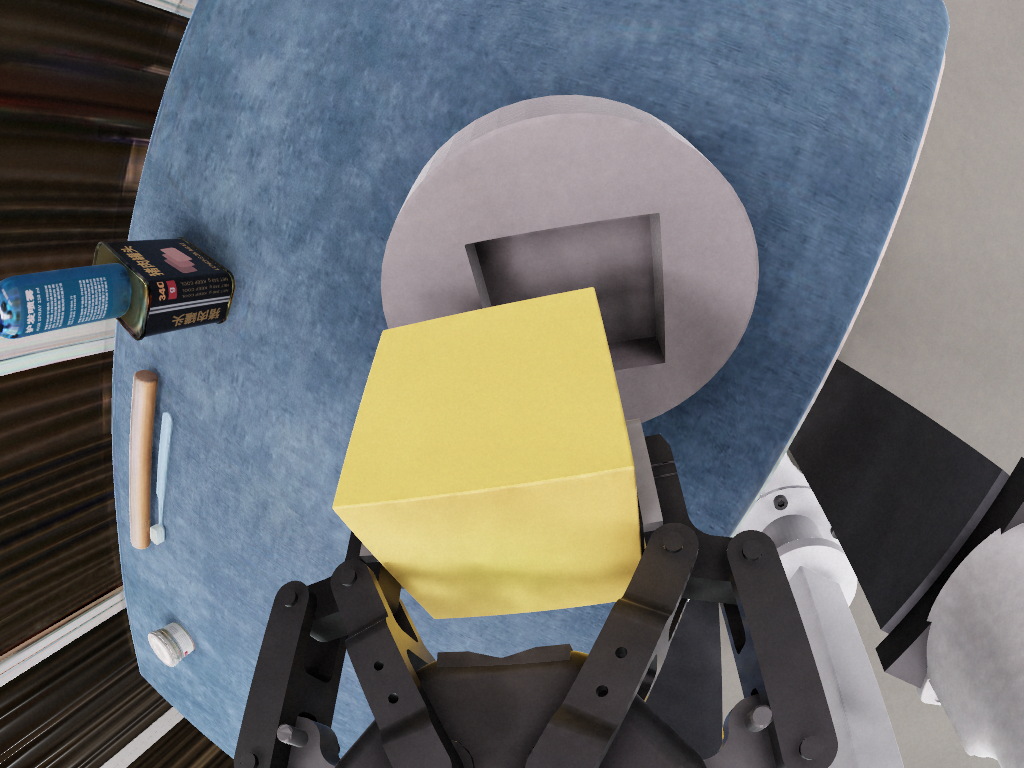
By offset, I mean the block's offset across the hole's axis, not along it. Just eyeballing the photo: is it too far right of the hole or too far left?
It's too far left.

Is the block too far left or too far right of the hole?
left

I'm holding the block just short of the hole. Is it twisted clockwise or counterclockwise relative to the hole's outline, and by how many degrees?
Counterclockwise, 2 degrees.

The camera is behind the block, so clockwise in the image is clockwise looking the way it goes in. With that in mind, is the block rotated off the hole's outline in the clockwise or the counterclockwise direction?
It's rotated off in the counterclockwise direction.

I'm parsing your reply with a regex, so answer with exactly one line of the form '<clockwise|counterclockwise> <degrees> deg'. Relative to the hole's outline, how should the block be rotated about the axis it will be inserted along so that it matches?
clockwise 2 deg

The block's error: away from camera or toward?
Away from the camera.

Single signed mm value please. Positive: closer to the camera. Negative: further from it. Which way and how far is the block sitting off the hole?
-10.3

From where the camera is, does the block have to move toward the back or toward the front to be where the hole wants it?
front
